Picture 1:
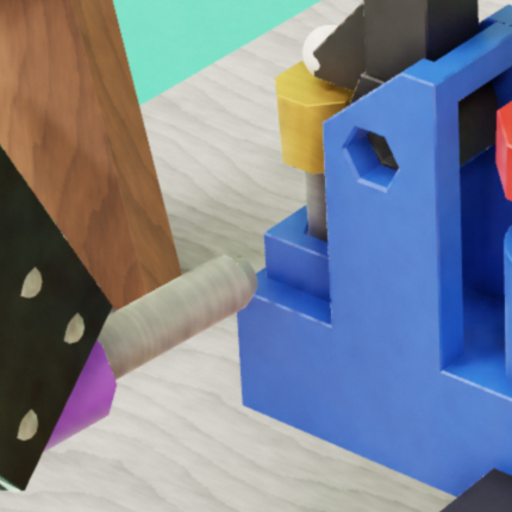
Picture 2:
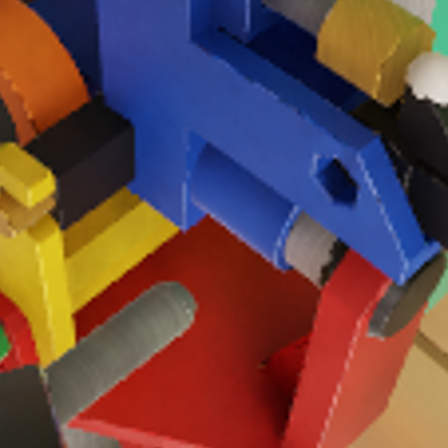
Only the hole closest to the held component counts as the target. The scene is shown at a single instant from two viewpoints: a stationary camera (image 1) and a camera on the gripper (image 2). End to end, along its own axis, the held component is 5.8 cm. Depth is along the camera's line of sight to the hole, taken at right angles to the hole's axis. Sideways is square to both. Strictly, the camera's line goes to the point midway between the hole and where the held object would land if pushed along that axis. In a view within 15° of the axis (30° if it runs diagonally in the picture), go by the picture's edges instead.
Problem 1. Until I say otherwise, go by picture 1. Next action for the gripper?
Tilt the held component's back end 4.2° down in the image and 2.1° toward the camera, pivoting on its leading end. Move the held component 3.4 mm up in the image and 1.0 mm away from the camera. Then push it straight in.
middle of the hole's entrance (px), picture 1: [371, 159]
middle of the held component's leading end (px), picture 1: [242, 275]
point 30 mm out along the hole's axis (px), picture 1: [235, 250]
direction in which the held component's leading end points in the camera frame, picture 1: [0.65, -0.35, 0.67]
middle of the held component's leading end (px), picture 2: [181, 298]
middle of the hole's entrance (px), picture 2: [334, 181]
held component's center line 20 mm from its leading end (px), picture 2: [84, 373]
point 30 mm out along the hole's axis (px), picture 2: [201, 284]
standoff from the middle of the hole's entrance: 32.2 mm
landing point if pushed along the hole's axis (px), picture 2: [323, 187]
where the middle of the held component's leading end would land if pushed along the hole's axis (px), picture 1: [388, 176]
